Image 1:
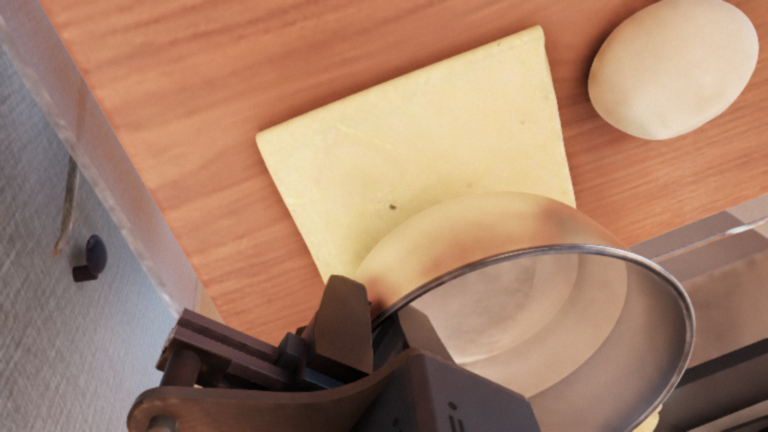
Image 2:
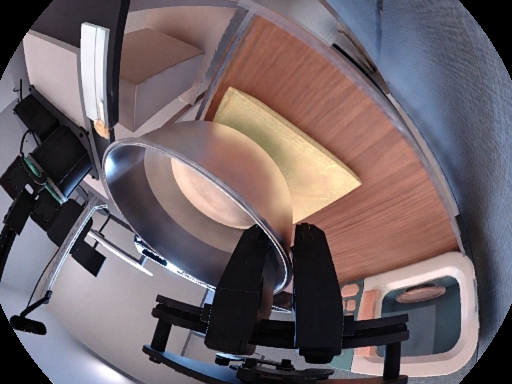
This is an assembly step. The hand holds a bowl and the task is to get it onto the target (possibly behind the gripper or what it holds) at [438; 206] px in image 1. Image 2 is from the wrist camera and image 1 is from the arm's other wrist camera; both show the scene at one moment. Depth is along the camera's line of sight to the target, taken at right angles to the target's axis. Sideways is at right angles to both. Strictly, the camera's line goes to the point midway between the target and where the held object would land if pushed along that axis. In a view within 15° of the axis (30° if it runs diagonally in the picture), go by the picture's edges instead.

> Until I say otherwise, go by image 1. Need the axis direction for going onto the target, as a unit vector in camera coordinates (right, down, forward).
[-0.20, -0.47, 0.86]

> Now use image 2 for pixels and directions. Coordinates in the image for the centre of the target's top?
[261, 183]

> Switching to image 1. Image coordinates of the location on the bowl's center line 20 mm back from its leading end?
[486, 326]

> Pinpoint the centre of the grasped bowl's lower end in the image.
[470, 287]

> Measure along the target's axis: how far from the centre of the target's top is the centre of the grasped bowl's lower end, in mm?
20 mm

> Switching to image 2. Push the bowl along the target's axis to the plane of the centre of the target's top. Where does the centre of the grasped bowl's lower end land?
[231, 165]

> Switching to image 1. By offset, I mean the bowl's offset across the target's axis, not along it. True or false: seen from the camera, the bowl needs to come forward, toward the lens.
True

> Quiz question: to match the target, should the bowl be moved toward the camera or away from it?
Toward it

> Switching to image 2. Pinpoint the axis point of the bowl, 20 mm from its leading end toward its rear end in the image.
[205, 205]

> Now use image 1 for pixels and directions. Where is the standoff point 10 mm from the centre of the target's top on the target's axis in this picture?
[445, 218]

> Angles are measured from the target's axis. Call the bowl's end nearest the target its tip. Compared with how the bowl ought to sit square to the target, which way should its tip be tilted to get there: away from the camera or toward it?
Away from the camera

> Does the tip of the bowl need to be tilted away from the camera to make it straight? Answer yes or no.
yes

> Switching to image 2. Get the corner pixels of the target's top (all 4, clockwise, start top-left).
[231, 88], [364, 184], [277, 233], [188, 184]

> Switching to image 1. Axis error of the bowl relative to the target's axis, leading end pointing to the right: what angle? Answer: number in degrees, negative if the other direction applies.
6

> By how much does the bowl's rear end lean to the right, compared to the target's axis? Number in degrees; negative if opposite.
-6

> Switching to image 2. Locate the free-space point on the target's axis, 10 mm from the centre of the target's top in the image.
[258, 193]

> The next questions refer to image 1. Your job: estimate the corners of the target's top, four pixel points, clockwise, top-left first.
[250, 140], [546, 26], [586, 257], [350, 350]

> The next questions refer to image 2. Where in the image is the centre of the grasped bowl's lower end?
[220, 185]

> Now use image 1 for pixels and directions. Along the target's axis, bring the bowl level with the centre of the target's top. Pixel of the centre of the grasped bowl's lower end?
[454, 259]

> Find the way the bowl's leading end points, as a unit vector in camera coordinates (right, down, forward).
[-0.17, -0.59, 0.79]

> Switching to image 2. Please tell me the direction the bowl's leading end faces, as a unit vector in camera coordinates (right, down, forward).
[0.35, -0.64, 0.69]
